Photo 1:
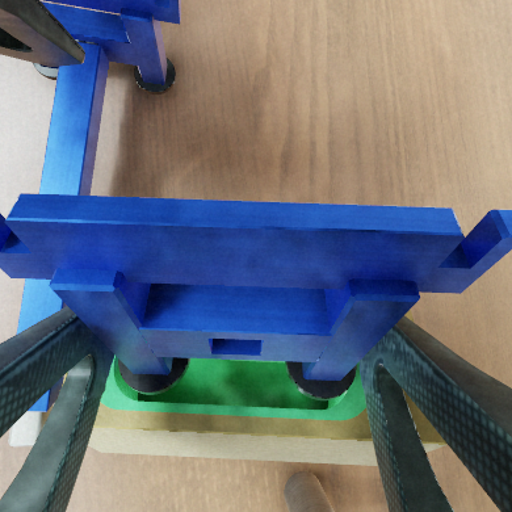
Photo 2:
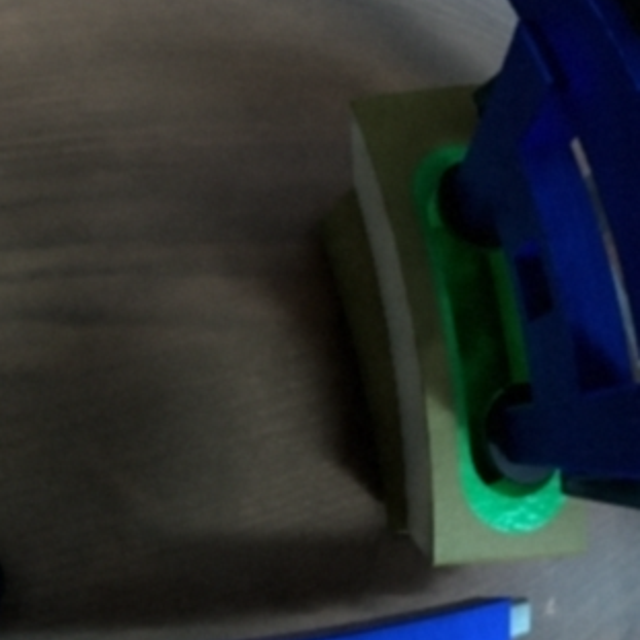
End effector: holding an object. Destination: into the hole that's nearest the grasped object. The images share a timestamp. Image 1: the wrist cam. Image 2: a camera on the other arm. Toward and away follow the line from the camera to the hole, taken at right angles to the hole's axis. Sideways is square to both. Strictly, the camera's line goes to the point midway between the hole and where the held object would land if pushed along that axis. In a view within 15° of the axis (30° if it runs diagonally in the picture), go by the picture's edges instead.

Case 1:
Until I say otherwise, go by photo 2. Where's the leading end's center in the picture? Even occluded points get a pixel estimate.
[504, 317]
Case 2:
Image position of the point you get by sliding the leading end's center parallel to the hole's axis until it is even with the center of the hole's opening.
[500, 320]
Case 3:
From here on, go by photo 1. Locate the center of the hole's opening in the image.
[232, 362]
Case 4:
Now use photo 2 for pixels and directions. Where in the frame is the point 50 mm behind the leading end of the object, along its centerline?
[595, 253]
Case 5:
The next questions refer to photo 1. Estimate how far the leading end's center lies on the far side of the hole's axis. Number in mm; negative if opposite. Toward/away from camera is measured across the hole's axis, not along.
0
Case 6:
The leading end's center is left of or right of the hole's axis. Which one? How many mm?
right, 2 mm
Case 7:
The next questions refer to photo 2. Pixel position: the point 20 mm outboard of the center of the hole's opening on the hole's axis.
[524, 310]
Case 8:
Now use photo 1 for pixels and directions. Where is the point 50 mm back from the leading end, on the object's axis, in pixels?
[236, 295]
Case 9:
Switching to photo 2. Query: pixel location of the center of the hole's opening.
[501, 328]
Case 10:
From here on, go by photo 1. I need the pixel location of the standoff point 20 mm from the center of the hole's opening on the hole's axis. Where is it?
[231, 339]
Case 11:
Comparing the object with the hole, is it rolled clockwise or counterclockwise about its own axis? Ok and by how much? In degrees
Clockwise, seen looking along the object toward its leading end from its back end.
counterclockwise, 1 degree
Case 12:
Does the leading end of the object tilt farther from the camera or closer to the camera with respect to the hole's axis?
farther
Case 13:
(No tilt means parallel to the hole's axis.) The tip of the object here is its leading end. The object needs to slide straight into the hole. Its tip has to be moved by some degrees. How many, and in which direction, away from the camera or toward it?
3 degrees, toward the camera.
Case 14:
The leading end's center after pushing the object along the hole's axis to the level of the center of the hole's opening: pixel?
[237, 363]
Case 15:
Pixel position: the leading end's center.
[237, 359]
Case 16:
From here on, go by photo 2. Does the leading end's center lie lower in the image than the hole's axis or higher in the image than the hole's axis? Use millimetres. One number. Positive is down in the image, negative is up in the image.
-2
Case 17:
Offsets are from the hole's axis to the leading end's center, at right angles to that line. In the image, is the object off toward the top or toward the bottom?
Top
